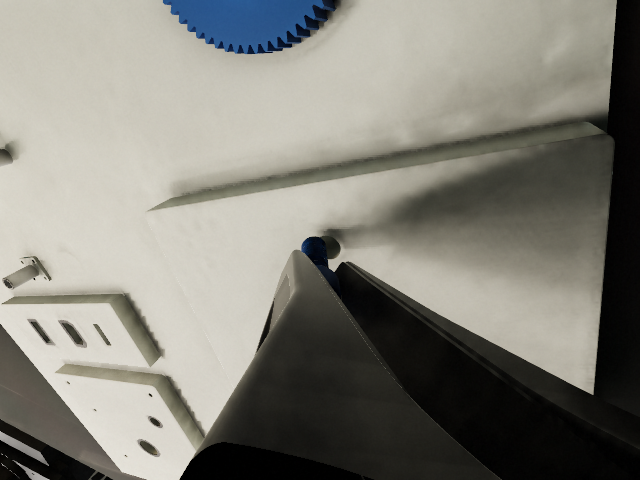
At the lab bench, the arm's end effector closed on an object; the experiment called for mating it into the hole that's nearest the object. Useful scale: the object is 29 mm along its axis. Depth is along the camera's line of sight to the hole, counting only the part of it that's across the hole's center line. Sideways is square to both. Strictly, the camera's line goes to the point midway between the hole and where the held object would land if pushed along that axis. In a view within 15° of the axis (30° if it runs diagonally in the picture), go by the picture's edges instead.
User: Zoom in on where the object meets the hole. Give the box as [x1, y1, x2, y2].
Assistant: [260, 180, 360, 280]
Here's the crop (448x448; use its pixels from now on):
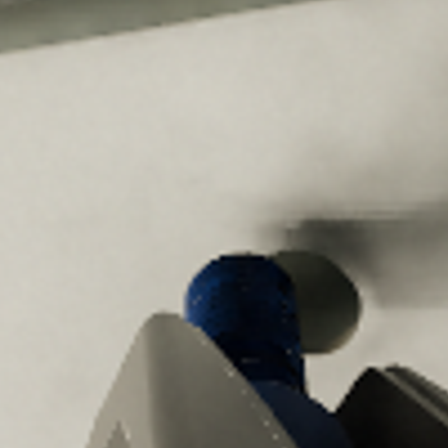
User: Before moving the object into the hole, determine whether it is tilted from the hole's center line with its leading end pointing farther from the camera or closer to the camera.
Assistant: Farther
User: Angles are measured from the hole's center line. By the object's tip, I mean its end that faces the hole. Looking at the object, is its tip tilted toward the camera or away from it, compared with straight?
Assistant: away
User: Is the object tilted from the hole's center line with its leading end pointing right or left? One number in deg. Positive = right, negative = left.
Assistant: -19
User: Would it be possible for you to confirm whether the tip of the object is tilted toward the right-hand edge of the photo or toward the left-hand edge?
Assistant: It is tilted toward the left-hand edge.
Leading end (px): (240, 297)
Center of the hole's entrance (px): (302, 303)
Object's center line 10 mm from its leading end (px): (244, 372)
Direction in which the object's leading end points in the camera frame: [-0.05, -0.48, 0.87]
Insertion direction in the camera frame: [0.33, -0.47, 0.82]
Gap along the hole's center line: 3.7 mm
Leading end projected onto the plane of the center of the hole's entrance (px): (257, 273)
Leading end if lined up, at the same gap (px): (287, 328)
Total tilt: 22 degrees
